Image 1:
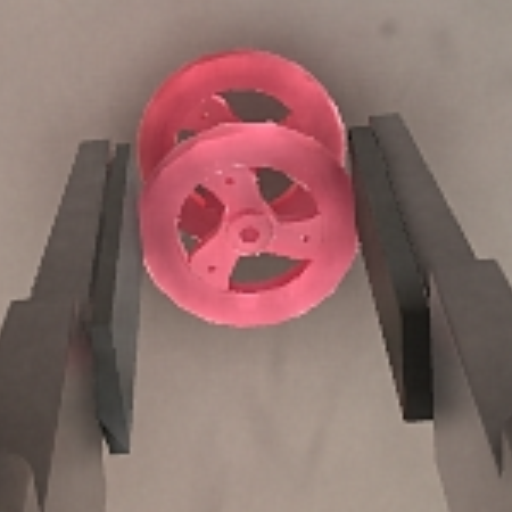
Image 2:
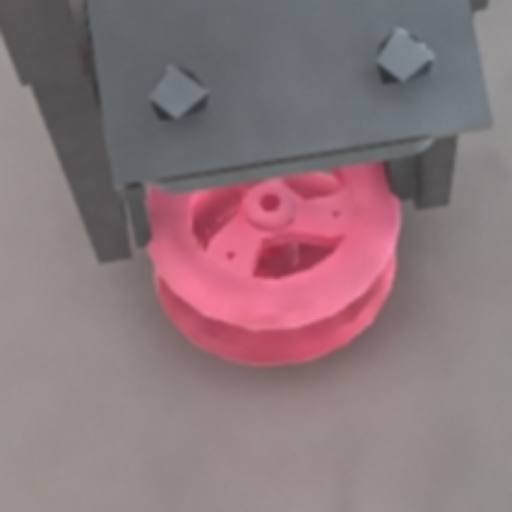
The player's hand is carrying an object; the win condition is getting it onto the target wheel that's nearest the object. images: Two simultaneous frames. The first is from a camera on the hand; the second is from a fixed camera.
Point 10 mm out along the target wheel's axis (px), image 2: (265, 198)
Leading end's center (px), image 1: (247, 216)
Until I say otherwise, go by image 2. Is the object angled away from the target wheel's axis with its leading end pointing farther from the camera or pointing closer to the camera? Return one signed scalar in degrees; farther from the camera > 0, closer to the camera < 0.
+8
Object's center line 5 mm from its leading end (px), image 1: (249, 235)
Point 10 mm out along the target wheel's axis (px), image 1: (242, 180)
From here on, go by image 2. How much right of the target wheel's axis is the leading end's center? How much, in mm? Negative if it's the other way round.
+0.5
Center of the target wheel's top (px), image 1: (241, 156)
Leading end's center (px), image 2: (272, 225)
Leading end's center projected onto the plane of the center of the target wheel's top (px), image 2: (280, 281)
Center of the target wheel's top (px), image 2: (272, 250)
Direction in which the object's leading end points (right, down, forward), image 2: [0.08, 0.60, 0.79]
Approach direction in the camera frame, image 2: [0.11, 0.70, 0.70]
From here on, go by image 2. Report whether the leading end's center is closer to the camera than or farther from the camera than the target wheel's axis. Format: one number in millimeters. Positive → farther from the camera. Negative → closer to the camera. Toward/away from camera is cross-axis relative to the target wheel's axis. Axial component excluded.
-5.1
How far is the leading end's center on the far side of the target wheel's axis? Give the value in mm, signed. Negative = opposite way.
-5.1
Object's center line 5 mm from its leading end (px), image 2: (270, 202)
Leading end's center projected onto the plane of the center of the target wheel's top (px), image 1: (246, 189)
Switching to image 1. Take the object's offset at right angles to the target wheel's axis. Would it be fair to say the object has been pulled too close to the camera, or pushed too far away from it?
pushed
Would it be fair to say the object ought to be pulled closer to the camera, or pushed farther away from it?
pulled
